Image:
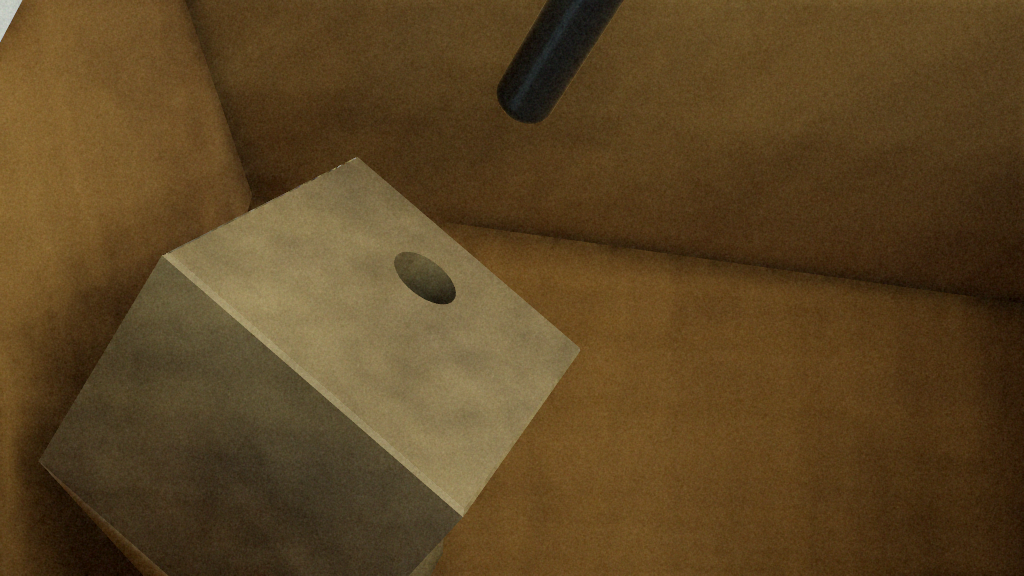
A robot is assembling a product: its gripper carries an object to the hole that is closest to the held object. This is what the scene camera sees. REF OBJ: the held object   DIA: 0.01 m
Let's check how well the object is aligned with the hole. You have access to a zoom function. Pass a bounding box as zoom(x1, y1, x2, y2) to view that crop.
zoom(250, 0, 640, 390)
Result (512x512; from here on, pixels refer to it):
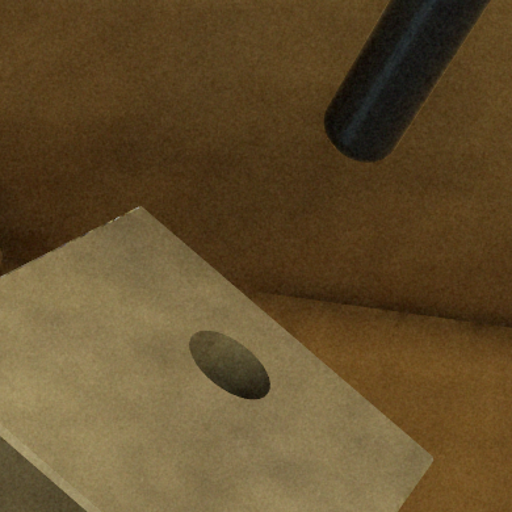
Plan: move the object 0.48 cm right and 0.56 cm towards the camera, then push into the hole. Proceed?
Not yet. Swing the object's tail end 4 deg right and 15 deg away from the camera, pivoting on its leading end. Then make that move, and guide it straight in.
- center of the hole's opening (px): (230, 364)
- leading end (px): (351, 143)
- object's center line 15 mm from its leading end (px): (406, 55)
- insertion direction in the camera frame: [-0.57, 0.68, 0.46]
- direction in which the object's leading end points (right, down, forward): [-0.43, 0.59, 0.69]
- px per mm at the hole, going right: 7.5
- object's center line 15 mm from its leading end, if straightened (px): (421, 49)
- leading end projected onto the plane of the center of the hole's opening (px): (214, 326)
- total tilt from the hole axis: 16 deg
